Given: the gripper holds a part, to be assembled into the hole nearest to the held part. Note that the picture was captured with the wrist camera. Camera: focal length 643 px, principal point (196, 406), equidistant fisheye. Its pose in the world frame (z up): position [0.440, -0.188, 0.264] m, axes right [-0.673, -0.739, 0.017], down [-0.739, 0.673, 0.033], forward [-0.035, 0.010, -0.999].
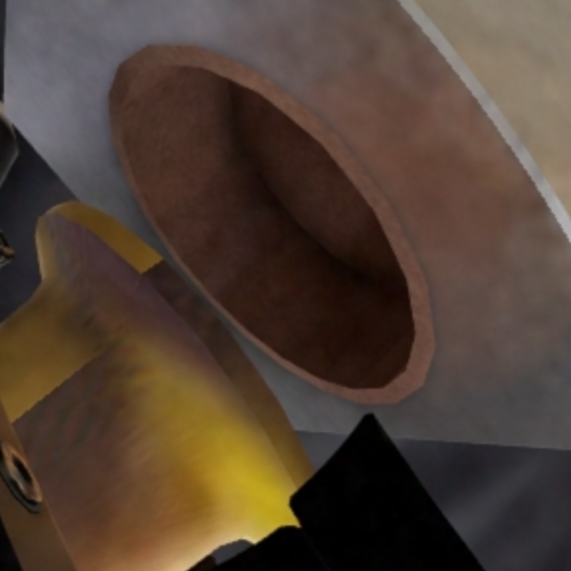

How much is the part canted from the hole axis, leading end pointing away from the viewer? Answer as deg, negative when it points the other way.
2

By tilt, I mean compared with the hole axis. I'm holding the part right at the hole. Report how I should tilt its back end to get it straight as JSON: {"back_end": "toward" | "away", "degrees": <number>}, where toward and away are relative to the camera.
{"back_end": "away", "degrees": 2}

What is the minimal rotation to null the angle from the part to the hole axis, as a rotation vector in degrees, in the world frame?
[-2, -1, 4]

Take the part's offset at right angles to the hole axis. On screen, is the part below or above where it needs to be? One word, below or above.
below

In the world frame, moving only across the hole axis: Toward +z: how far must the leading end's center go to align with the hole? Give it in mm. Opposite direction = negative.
0

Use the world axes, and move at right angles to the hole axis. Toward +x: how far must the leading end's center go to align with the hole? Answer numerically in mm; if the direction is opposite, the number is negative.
12

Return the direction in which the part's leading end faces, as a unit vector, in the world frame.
[-0.07, -0.97, -0.25]
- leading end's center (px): (176, 383)
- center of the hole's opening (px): (251, 240)
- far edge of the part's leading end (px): (142, 403)
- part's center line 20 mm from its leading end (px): (96, 445)
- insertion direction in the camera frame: [0.72, -0.66, 0.21]
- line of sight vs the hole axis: 64°
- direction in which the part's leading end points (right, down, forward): [0.76, -0.60, 0.24]
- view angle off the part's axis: 76°
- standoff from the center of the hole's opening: 33 mm
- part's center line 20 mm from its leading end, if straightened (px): (101, 452)
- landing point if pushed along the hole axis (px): (289, 282)
